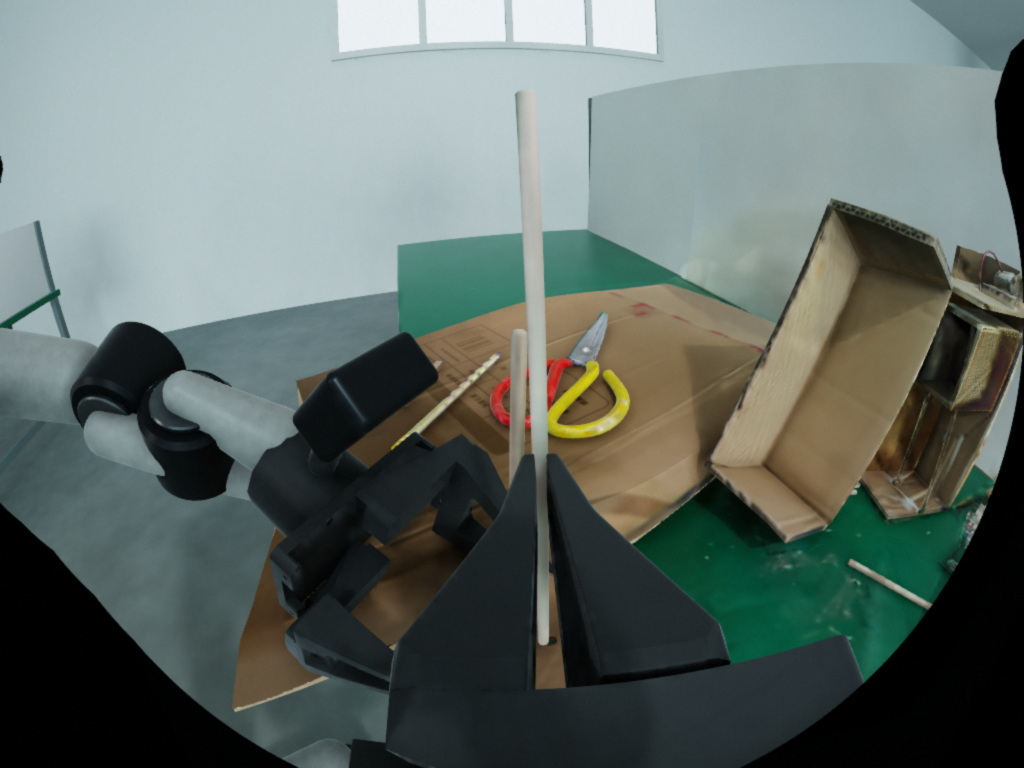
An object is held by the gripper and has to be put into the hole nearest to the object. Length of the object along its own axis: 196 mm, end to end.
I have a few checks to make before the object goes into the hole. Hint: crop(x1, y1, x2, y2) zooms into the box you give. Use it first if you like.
crop(490, 580, 590, 680)
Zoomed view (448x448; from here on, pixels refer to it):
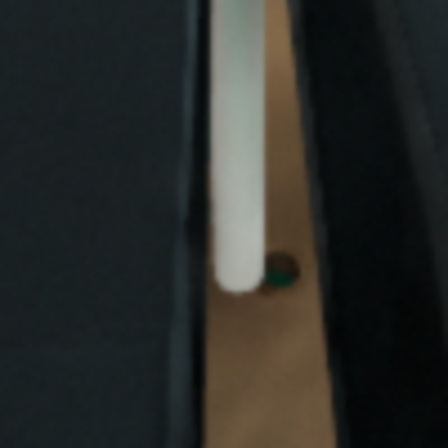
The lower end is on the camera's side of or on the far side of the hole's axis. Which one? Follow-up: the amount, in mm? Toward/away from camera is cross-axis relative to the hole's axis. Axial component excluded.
camera's side, 2 mm
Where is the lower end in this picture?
(239, 275)
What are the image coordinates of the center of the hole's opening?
(276, 270)
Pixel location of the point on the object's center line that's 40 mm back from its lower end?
(236, 40)
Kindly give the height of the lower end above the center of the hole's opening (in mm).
3 mm
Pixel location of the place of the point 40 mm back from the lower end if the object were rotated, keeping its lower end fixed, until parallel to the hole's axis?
(245, 41)
